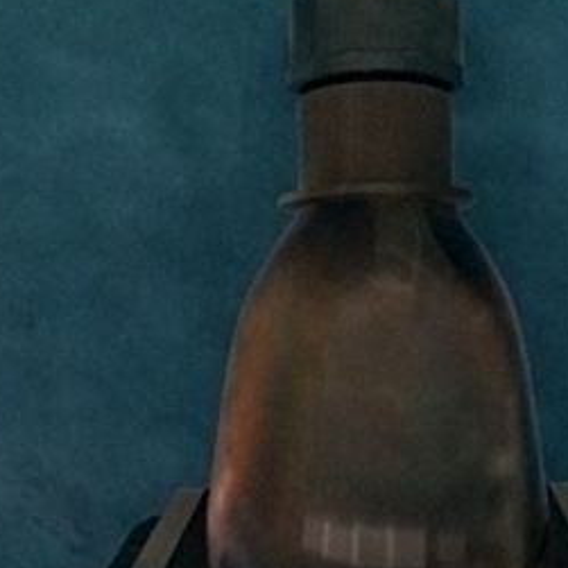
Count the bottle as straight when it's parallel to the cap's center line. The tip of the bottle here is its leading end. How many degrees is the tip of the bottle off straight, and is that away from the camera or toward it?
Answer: 4°, away from the camera
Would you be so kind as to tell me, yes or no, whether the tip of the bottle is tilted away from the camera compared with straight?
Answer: Yes
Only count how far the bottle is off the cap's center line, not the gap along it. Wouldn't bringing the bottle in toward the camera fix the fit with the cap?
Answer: No
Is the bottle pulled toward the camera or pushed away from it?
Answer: pulled
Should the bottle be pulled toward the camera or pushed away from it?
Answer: pushed
